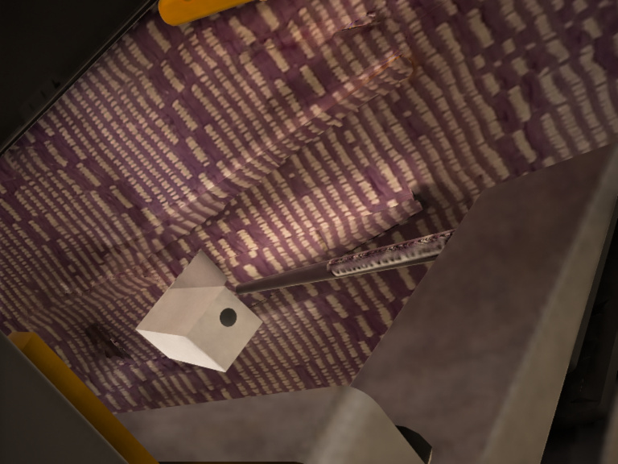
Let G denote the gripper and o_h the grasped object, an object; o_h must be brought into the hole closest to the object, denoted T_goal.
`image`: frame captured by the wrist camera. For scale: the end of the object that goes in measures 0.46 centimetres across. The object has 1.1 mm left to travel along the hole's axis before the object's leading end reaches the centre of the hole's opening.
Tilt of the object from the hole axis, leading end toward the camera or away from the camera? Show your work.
Leading end at (238, 289)
50 mm back along its center line: (329, 269)
If it were straight, that would be at (317, 286)
The difference has a component of 12.1 px away from the camera
At about 3.26 px/mm, that's 12.1 / 3.26 = 3.7 mm
Its back end leans asin(3.7 / 50) = 4° that way, so its leading end points toward the camera
Answer: Toward

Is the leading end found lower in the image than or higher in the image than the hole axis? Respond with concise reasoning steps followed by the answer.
Leading end at (238, 289), hole at (228, 317)
Gap along the axis ≈ 1.1 mm
Pushed straight in, it lands at (236, 289)
Its miss has a component of 27.7 px up in the image
Scale that way ≈ 3.09 px/mm
Offset = 27.7 / 3.09 = 9.0 mm
Answer: Higher

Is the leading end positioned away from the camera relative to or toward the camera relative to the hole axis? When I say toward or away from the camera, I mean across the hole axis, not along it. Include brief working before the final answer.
Leading end at (238, 289), hole at (228, 317)
Gap along the axis ≈ 1.1 mm
Pushed straight in, it lands at (236, 289)
Its miss has a component of 7.7 px away from the camera
Scale that way ≈ 2.82 px/mm
Offset = 7.7 / 2.82 = 2.7 mm
Answer: Away
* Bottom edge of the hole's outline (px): (228, 326)
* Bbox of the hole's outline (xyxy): [220, 308, 236, 325]
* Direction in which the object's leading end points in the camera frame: [-0.57, 0.18, 0.80]
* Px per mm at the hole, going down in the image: 3.1
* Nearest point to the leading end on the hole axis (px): (229, 317)
